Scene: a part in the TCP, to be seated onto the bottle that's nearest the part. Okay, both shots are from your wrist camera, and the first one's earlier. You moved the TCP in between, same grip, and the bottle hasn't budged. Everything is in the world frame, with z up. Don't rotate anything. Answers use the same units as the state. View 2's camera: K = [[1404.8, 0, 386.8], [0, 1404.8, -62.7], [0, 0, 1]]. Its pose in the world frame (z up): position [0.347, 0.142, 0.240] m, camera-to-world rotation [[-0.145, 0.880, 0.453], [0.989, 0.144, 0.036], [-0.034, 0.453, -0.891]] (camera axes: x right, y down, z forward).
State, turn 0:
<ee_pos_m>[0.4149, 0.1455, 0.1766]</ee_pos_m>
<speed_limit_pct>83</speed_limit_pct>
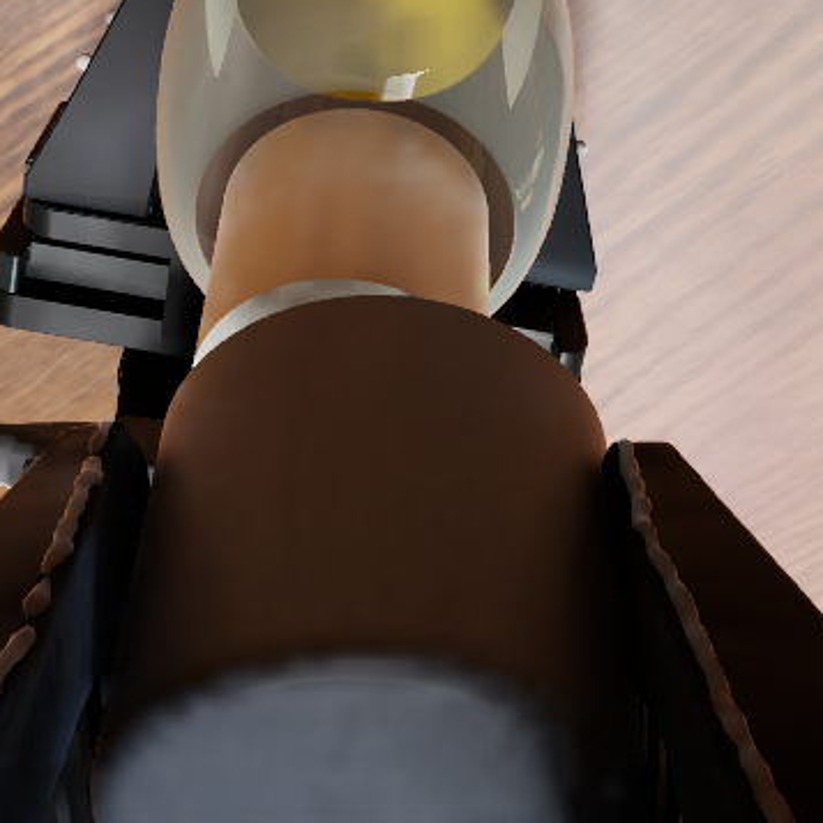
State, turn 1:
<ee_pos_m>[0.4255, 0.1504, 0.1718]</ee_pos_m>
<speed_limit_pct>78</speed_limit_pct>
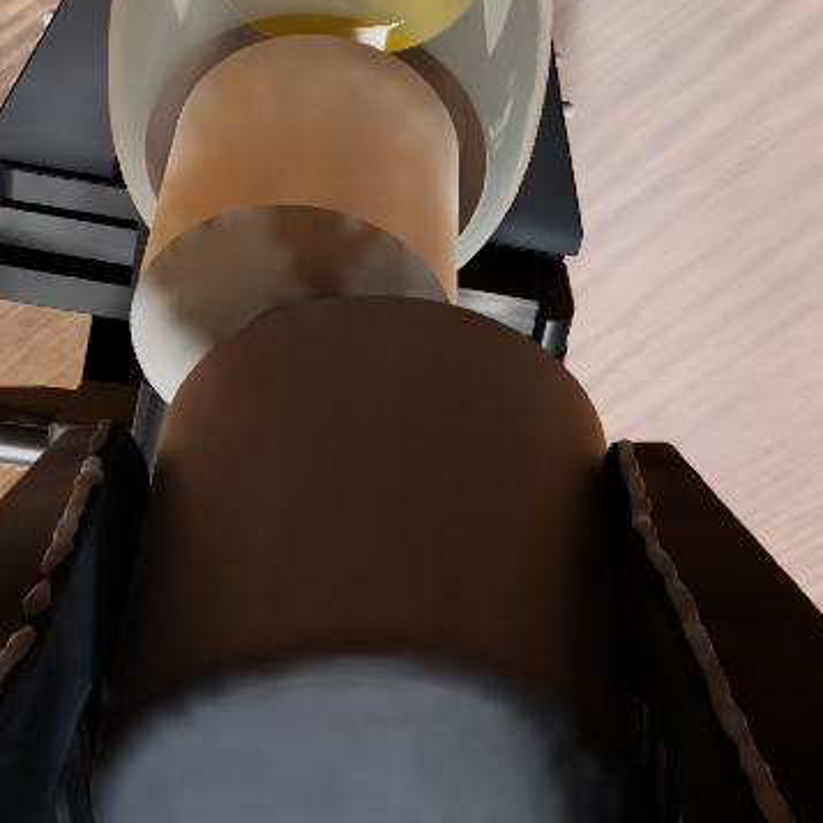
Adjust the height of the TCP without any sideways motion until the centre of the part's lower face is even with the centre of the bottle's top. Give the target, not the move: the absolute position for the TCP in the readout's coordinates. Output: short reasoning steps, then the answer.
Now at [0.4255, 0.1504, 0.1718]
Move by [0.0000, 0.0000, -0.0121]
x: 0.4255 + 0.0000 = 0.4255
y: 0.1504 + 0.0000 = 0.1504
z: 0.1718 - 0.0121 = 0.1597
=> [0.4255, 0.1504, 0.1597]
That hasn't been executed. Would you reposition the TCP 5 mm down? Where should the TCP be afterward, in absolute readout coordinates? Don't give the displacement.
[0.4255, 0.1504, 0.1668]
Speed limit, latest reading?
78%
